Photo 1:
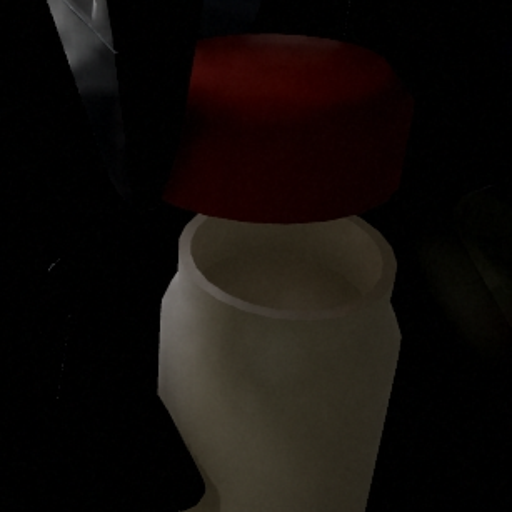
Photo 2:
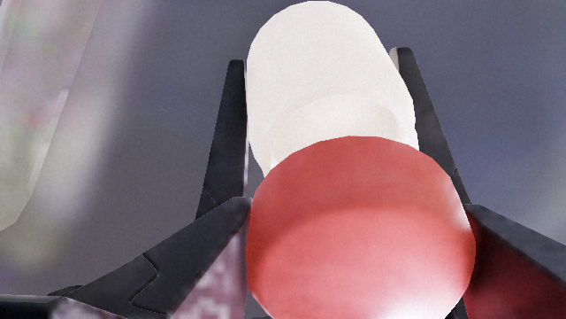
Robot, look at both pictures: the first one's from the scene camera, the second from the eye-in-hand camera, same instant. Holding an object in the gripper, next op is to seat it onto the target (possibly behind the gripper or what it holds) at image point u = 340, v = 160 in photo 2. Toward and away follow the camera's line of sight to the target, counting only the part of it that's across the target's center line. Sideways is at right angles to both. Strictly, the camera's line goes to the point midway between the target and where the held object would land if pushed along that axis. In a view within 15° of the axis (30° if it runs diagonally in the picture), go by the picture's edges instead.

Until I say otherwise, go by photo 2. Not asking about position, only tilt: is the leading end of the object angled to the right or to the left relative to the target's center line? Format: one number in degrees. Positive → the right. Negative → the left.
6
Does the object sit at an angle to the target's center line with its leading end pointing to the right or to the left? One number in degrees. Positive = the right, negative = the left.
6
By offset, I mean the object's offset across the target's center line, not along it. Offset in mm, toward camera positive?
-7.3 mm
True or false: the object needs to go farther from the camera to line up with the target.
False
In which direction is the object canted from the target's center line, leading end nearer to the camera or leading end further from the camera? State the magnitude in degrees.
Nearer, 4°
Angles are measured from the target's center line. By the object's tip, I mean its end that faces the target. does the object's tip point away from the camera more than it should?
no
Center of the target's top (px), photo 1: [282, 250]
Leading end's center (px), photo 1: [256, 162]
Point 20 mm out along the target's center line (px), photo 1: [294, 147]
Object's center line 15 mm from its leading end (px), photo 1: [265, 75]
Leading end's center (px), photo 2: [353, 225]
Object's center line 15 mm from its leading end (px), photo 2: [359, 281]
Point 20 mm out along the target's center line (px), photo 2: [355, 212]
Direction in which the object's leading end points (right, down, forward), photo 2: [0.03, -0.56, 0.83]
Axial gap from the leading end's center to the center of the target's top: 13.8 mm
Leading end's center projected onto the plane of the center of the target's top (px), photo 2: [343, 188]
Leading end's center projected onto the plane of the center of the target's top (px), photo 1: [250, 229]
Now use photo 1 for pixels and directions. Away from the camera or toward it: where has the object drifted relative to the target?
Away from it
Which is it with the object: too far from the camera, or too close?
Too far from the camera, 5.1 mm.
